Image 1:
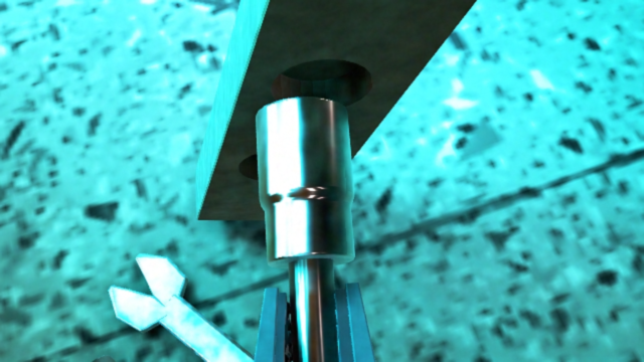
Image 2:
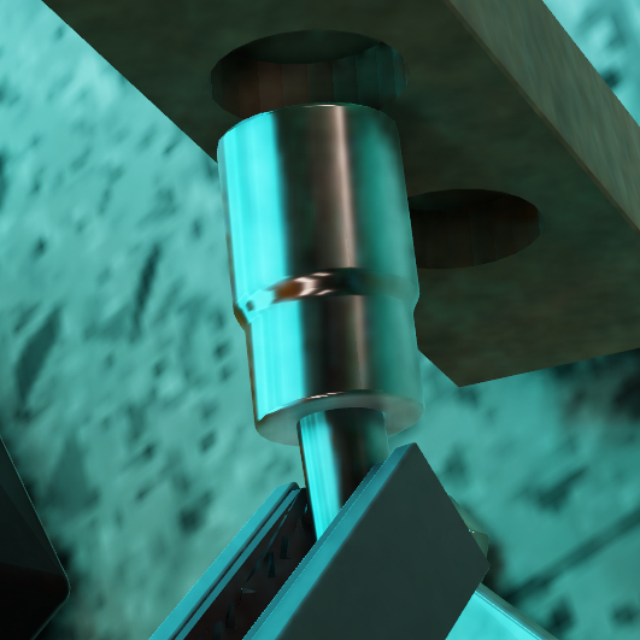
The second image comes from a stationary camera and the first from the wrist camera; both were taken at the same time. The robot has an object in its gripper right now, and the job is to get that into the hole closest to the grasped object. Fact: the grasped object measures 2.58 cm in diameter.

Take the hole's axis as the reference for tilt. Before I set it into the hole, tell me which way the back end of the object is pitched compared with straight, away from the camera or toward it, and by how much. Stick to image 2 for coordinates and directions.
Away from the camera by 5°

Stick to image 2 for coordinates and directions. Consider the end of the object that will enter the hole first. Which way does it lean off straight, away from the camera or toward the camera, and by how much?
Toward the camera, 5°

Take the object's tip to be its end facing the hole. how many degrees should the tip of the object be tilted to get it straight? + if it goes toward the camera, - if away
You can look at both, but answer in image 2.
-5°

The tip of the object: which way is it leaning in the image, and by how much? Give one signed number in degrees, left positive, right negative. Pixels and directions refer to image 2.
3°

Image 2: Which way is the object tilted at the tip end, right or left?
Left

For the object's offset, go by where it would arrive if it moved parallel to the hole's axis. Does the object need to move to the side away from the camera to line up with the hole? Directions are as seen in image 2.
No

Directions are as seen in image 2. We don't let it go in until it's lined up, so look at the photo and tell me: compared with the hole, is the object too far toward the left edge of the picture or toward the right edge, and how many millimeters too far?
Toward the left edge, 0.7 mm

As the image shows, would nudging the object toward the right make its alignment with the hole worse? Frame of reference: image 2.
No
